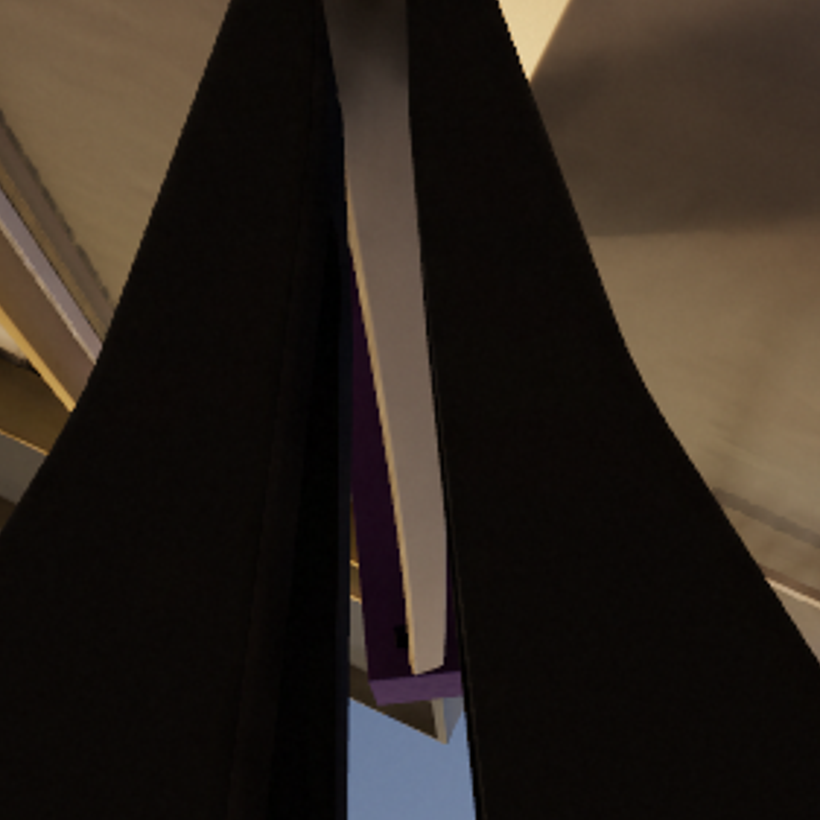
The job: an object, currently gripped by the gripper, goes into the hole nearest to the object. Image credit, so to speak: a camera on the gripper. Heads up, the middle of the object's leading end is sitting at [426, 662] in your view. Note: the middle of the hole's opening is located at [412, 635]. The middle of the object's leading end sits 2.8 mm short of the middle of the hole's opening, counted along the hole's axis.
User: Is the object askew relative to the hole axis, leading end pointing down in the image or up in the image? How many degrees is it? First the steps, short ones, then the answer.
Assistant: Leading end at [426, 662]
50 mm back along its center line: [421, 609]
If it were straight, that would be at [419, 613]
The difference has a component of 3.9 px up in the image
At about 6.3 px/mm, that's 3.9 / 6.3 = 0.6 mm
Its tail end leans asin(0.6 / 50) = 1° that way, so its leading end points down in the image
So: Down, 1°
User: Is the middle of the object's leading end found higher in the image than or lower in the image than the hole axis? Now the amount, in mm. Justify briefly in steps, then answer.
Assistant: Leading end at [426, 662], hole at [412, 635]
Gap along the axis ≈ 2.8 mm
Pushed straight in, it lands at [426, 664]
Its miss has a component of 29.0 px down in the image
Scale that way ≈ 5.28 px/mm
Offset = 29.0 / 5.28 = 5.5 mm
So: Lower, 5.5 mm
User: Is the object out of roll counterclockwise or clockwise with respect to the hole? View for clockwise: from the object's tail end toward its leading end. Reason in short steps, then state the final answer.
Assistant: Across its leading end, its midline runs from [411, 667] to [441, 656]
Matched to the hole, that would run from [410, 663] to [442, 660]
So it's rolled about 13° counterclockwise
So: Counterclockwise
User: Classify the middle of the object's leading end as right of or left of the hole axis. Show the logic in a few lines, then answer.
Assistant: Leading end at [426, 662], hole at [412, 635]
Gap along the axis ≈ 2.8 mm
Pushed straight in, it lands at [426, 664]
Its miss has a component of 14.3 px right
Scale that way ≈ 5.26 px/mm
Offset = 14.3 / 5.26 = 2.7 mm
So: Right
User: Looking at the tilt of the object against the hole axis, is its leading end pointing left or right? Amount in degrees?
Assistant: 0°
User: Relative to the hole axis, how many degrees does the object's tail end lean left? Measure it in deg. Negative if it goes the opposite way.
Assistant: 0
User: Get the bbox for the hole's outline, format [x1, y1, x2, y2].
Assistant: [392, 622, 433, 648]
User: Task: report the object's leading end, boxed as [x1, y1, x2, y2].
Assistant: [408, 648, 444, 675]
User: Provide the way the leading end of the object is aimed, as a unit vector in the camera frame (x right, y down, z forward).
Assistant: [-0.01, 0.34, 0.94]
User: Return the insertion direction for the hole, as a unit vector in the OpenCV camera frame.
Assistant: [0.00, 0.33, 0.94]
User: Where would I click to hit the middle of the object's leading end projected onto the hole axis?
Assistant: [412, 632]
